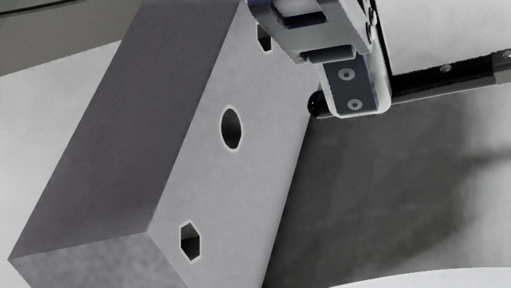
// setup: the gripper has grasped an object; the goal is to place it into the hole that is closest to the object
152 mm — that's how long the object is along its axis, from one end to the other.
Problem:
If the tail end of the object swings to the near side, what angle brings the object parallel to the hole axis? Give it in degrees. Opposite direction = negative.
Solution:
10
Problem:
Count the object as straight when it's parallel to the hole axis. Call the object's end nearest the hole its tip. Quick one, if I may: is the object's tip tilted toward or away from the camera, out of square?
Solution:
Toward
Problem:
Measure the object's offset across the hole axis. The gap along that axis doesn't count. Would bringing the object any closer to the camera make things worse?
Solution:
No
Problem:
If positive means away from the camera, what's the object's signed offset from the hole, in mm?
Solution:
+3 mm
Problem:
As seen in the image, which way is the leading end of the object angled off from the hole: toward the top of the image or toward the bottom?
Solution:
top
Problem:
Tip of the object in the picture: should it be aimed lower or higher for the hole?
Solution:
lower
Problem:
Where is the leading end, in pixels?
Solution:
(307, 106)
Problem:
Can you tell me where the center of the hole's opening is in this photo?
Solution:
(231, 128)
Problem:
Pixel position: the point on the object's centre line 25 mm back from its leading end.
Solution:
(373, 93)
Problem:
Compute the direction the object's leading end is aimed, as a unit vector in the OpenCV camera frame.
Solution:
[-0.94, 0.18, 0.29]
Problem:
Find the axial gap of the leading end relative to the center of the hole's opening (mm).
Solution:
32
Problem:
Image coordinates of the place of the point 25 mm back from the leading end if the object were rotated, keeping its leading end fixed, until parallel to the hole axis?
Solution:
(369, 91)
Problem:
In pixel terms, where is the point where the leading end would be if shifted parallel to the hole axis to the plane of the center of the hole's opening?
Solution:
(234, 124)
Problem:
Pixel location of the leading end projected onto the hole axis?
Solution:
(305, 110)
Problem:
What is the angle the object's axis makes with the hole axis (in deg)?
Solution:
11
